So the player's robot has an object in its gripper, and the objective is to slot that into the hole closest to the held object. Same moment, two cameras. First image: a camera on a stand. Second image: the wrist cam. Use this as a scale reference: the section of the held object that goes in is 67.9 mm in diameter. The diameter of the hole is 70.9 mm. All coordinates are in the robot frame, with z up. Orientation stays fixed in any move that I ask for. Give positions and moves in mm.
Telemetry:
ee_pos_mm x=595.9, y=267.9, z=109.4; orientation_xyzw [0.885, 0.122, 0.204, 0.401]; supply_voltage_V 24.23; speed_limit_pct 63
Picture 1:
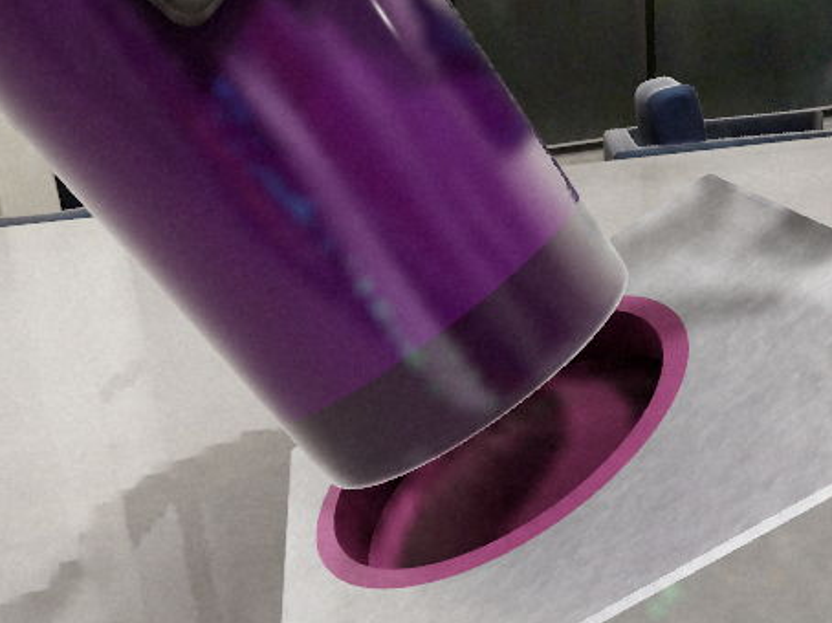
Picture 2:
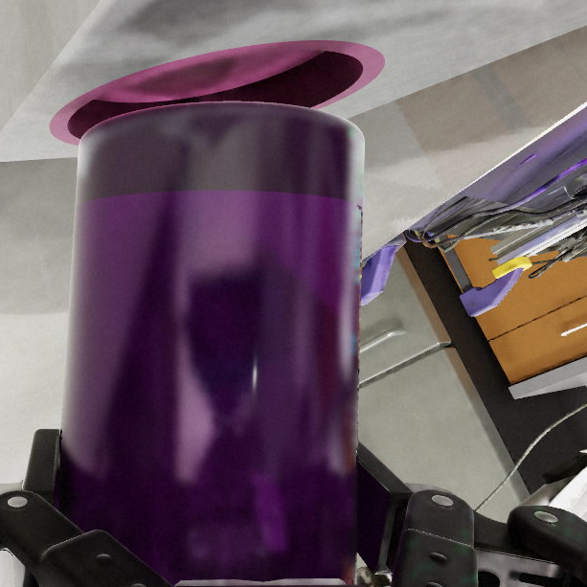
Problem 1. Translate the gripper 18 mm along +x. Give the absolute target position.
x=613.9, y=267.9, z=109.4
